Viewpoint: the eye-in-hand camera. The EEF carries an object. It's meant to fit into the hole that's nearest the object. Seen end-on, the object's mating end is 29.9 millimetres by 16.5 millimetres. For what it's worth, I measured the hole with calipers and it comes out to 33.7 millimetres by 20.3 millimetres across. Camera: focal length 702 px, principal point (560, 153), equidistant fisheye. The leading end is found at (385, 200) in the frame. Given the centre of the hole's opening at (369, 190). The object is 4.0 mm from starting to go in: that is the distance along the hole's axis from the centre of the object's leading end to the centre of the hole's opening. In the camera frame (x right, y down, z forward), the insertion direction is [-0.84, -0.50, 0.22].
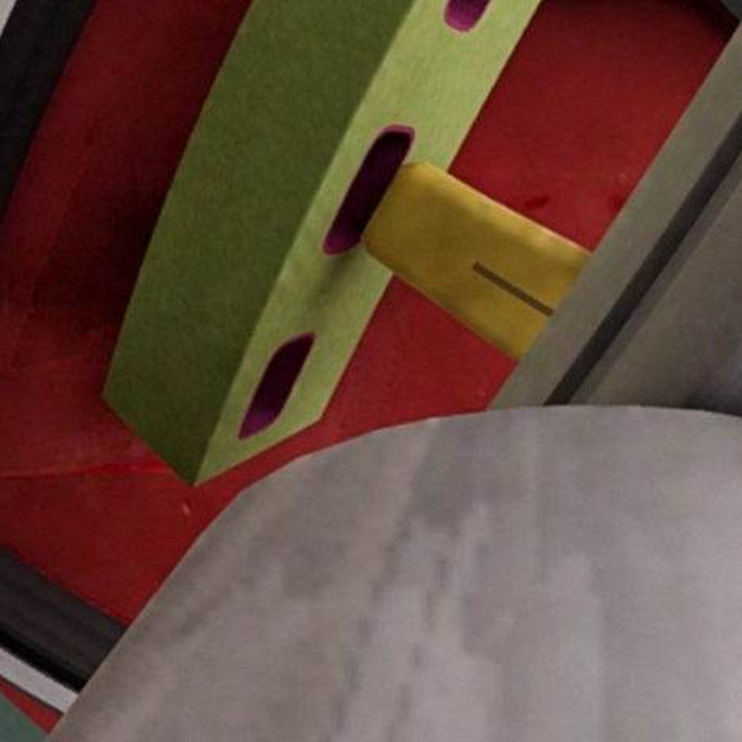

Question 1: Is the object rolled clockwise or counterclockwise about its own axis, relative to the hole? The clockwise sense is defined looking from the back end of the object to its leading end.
Clockwise
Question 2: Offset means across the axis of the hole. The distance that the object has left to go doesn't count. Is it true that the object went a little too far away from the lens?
Yes
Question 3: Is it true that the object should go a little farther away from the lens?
No
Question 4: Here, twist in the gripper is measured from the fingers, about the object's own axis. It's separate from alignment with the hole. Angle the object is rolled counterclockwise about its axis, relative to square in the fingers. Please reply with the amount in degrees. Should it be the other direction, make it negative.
-8
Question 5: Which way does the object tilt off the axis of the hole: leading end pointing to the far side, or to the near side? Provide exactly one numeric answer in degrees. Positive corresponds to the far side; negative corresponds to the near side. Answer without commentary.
-12
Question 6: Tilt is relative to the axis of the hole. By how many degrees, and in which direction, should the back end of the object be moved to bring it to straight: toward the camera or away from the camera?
12°, toward the camera
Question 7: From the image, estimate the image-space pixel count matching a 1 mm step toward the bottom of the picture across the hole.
4.0
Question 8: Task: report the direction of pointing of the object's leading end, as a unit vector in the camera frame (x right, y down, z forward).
[-0.85, -0.53, 0.02]
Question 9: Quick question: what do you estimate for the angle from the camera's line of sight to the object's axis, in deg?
79
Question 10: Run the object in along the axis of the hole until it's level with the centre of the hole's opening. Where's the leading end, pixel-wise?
(373, 191)
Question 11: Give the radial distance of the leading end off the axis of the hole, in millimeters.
3
